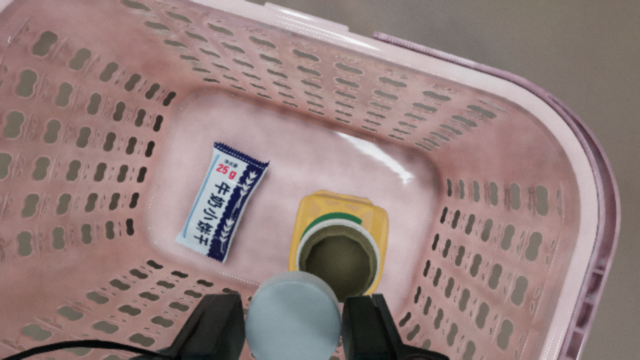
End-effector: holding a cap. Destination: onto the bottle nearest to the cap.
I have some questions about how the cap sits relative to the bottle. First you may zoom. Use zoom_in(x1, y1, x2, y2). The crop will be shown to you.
zoom_in(210, 120, 450, 360)
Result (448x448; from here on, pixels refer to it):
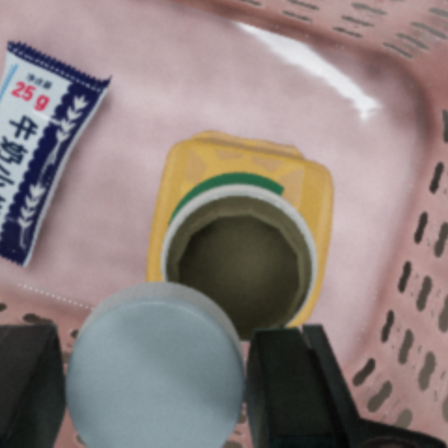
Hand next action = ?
Tilt the cap's back end 4° left, pivoting on its leading end. Move the cap 14 mm right and 20 mm closer to the camera. Then guide it straight on.
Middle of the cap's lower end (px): [157, 367]
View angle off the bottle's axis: 13°
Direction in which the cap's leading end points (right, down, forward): [-0.02, 0.01, 1.00]
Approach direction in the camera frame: [0.05, -0.01, 1.00]
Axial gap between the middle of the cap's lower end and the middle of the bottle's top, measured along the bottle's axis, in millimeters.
Can't tell exactly when looking along the axis: probably 12 to 31 mm. A look from the side would settle it.
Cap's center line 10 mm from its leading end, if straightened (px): [152, 384]
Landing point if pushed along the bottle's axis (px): [166, 342]
